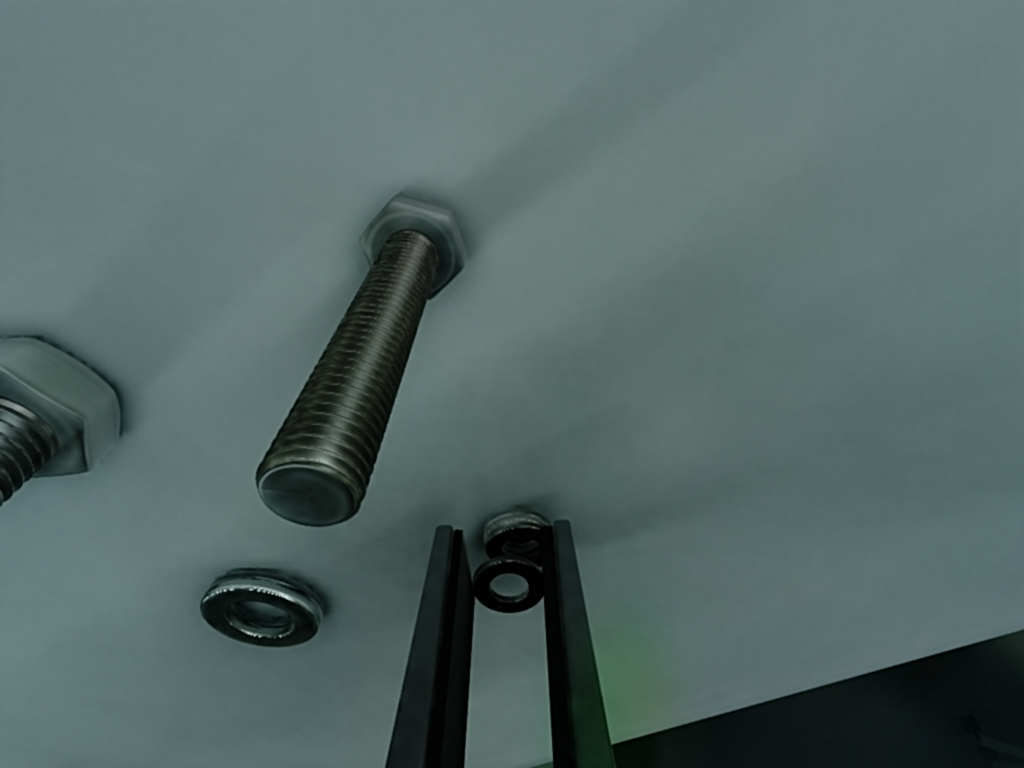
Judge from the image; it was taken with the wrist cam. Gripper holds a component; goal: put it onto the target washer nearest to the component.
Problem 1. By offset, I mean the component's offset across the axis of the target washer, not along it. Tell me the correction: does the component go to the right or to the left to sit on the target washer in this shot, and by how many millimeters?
To the right, 3 millimeters
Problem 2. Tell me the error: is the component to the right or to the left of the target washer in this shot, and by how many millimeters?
To the left, 3 millimeters
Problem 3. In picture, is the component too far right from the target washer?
No
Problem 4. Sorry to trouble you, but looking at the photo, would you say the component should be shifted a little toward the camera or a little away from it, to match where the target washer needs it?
toward
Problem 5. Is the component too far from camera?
Yes
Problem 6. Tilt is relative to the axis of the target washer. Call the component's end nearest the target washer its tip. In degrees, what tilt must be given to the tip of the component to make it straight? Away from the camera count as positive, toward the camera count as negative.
-10°
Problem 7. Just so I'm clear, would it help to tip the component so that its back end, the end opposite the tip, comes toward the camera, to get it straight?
No
